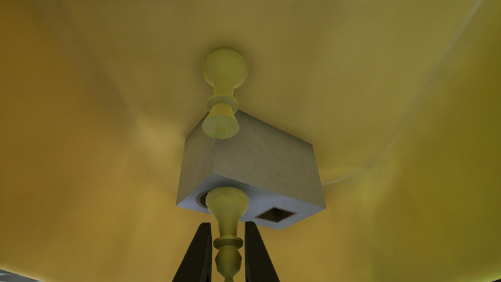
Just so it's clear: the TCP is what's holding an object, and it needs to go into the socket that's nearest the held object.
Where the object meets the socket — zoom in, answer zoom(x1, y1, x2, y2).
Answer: zoom(120, 82, 320, 282)
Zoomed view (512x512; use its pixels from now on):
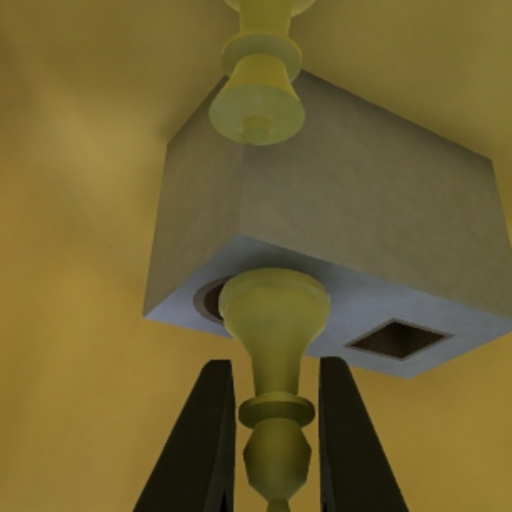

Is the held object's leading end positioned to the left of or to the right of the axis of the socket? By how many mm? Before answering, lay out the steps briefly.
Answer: Leading end at [275, 298], socket at [261, 304]
Gap along the axis ≈ 2.7 mm
Pushed straight in, it lands at [275, 281]
Its miss has a component of 13.4 px to the right
Scale that way ≈ 6.35 px/mm
Offset = 13.4 / 6.35 = 2.1 mm
Answer: Right, 2.1 mm

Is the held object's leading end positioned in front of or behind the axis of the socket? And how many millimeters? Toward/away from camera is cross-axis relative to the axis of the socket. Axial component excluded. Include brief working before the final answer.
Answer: Leading end at [275, 298], socket at [261, 304]
Gap along the axis ≈ 2.7 mm
Pushed straight in, it lands at [275, 281]
Its miss has a component of 23.3 px toward the viewer
Scale that way ≈ 2.85 px/mm
Offset = 23.3 / 2.85 = 8.2 mm
Answer: In front, 8.2 mm

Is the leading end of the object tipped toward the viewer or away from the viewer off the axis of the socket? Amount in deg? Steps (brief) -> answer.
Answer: If it were straight, the object would be seen about 64° from end-on
It's seen about 57° from end-on
Its tail end leans 64 - 57 = 7° toward the viewer, so its leading end points away from the viewer
Answer: Away, 7°

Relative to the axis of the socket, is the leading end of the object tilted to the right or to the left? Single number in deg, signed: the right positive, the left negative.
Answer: 0

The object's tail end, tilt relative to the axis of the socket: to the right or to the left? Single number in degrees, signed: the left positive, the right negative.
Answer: 0

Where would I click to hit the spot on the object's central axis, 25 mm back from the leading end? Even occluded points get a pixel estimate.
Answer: [272, 471]

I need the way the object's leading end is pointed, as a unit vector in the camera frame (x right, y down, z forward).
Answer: [-0.05, -0.71, 0.71]

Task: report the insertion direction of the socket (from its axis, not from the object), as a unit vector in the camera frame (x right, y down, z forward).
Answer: [-0.04, -0.79, 0.61]

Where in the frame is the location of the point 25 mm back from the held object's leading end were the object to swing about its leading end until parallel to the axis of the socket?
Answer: [272, 478]

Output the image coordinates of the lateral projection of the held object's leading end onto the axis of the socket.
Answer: [261, 320]

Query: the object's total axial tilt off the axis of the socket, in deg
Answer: 7°
